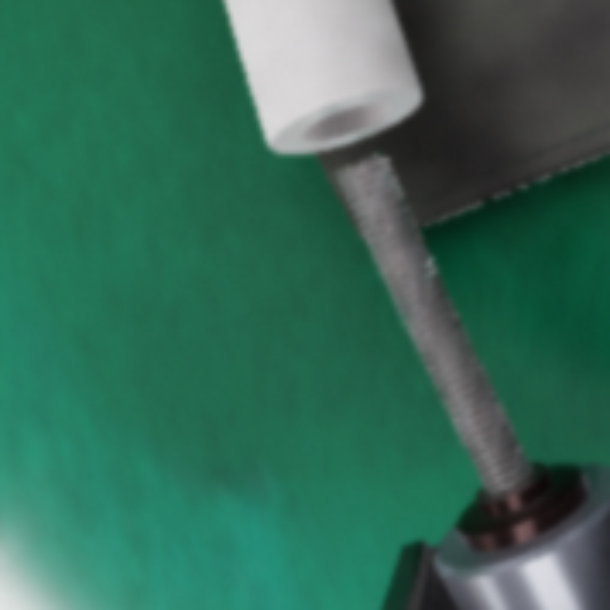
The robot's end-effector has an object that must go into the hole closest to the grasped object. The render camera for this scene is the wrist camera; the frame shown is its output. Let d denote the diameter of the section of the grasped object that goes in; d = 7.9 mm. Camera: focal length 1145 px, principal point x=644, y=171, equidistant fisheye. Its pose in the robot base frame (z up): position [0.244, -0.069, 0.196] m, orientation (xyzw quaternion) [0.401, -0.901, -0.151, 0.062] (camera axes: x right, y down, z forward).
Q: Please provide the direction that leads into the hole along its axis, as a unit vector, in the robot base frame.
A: [0.86, -0.28, -0.43]
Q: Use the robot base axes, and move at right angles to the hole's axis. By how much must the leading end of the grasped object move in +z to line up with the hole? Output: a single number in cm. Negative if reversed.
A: 0.00
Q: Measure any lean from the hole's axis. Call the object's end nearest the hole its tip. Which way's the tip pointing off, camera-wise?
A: Toward the camera.
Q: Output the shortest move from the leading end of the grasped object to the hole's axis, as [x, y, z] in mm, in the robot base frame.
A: [0.0, 0.0, 0.0]
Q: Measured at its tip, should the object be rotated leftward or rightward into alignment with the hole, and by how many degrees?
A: Rightward, 5°
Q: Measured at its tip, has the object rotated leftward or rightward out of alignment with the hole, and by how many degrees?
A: Leftward, 5°
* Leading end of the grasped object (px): x=359, y=162
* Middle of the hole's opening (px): x=346, y=122
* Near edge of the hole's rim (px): x=342, y=110
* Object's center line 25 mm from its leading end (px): x=431, y=319
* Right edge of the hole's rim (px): x=390, y=107
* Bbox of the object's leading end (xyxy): [334, 150, 384, 173]
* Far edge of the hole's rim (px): x=350, y=134
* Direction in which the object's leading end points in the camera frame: [-0.39, -0.91, -0.12]
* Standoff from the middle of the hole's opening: 0.61 cm
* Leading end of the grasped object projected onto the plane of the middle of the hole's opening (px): x=346, y=122
